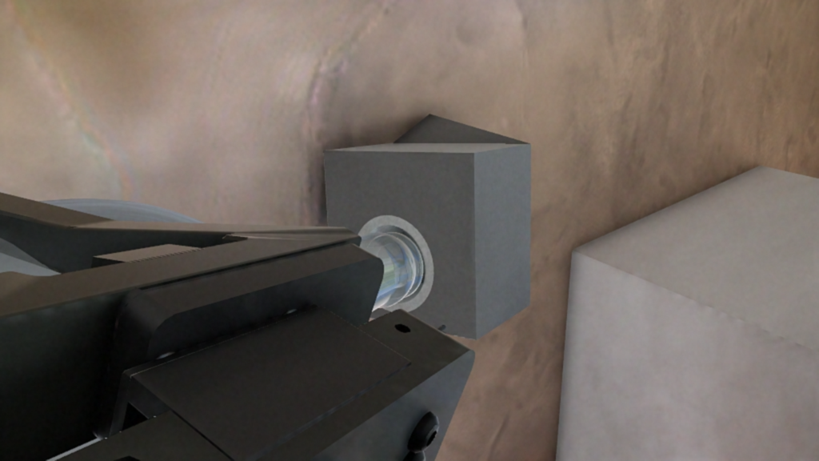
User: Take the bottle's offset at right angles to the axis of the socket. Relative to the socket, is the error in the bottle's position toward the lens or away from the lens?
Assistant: Toward the lens

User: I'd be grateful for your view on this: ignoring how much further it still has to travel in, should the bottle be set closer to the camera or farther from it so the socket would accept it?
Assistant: farther

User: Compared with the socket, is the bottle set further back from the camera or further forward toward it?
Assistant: Further forward

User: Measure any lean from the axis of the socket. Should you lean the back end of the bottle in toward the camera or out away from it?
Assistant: away

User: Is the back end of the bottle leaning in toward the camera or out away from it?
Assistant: toward

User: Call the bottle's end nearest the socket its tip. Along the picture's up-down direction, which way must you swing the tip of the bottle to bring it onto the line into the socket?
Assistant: Upward
